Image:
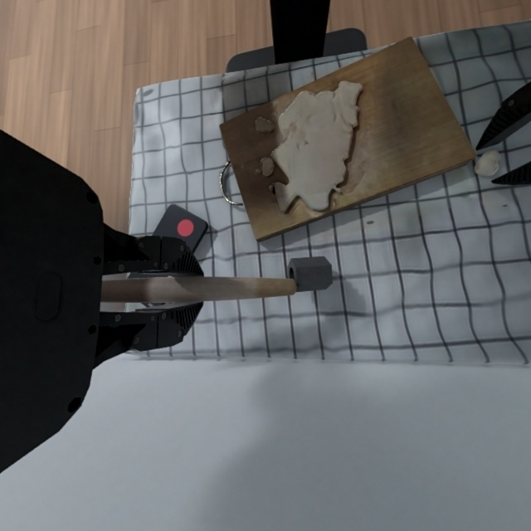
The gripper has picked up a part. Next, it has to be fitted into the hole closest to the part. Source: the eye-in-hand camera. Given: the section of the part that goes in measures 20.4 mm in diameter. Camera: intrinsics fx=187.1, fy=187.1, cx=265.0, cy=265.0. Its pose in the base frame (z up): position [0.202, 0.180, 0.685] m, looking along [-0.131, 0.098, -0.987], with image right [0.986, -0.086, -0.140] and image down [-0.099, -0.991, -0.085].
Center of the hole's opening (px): (291, 275)
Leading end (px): (295, 287)
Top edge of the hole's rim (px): (290, 267)
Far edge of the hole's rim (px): (289, 276)
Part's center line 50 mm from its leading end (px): (250, 287)
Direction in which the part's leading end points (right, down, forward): [0.99, 0.00, 0.15]
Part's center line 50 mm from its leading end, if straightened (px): (251, 291)
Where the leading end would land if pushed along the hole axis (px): (296, 286)
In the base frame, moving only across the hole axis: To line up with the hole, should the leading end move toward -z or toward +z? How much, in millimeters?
Hard to tell from this view: somewhere between 31.0 mm -z and 11.0 mm -z. A closer look or another angle would help.
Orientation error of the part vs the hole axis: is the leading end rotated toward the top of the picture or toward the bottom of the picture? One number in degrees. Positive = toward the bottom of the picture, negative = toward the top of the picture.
4
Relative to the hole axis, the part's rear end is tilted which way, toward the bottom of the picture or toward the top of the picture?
Up
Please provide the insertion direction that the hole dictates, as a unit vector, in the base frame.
[0.96, 0.00, -0.27]
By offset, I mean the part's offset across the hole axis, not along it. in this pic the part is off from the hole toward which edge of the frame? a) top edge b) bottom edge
b
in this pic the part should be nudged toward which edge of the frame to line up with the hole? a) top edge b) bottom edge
a
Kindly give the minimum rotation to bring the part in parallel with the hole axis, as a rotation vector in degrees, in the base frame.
[1, -1, 4]
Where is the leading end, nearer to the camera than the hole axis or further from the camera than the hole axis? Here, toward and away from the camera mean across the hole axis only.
Nearer
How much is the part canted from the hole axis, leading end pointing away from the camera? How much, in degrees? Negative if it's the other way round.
1
